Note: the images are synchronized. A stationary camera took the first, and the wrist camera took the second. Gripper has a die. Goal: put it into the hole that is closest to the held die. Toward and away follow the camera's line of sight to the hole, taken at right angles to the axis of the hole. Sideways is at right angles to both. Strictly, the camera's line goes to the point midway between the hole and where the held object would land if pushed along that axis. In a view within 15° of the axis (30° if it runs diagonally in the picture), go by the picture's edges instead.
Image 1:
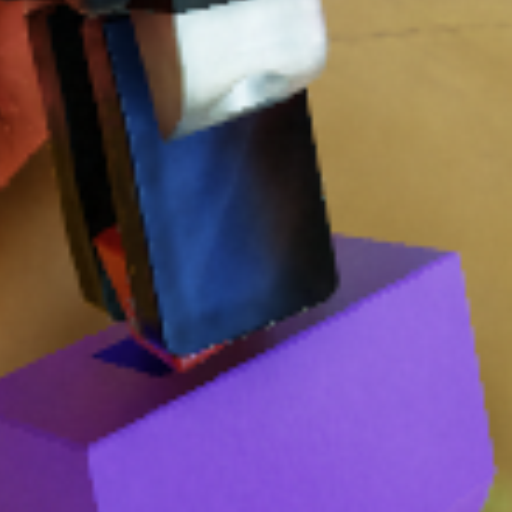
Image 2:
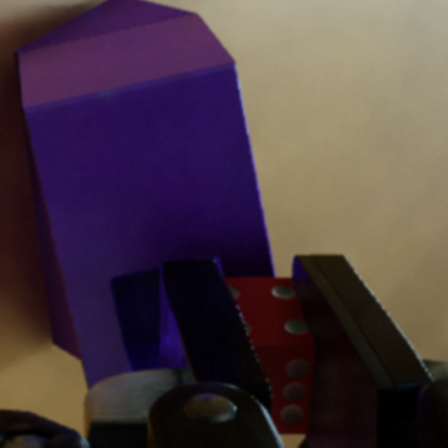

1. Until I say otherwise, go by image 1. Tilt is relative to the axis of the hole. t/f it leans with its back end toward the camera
true
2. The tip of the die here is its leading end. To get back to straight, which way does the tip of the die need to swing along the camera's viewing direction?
Toward the camera
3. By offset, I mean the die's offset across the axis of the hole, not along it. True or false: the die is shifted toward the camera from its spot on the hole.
True
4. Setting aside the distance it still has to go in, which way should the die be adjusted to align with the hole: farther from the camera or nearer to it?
Farther
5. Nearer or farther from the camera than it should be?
nearer
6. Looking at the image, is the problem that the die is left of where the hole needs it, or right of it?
It's right of it.
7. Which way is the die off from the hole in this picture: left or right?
right
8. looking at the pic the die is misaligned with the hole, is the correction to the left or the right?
to the left
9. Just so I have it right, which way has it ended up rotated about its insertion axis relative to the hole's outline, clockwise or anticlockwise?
Clockwise
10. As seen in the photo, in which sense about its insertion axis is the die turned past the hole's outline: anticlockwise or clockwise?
clockwise
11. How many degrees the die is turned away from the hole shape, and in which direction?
13° clockwise
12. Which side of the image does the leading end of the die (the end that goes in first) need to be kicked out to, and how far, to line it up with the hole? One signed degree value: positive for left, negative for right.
11°
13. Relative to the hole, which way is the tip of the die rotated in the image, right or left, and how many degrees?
Right, 11 degrees
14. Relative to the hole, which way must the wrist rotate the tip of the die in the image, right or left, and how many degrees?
Left, 11 degrees
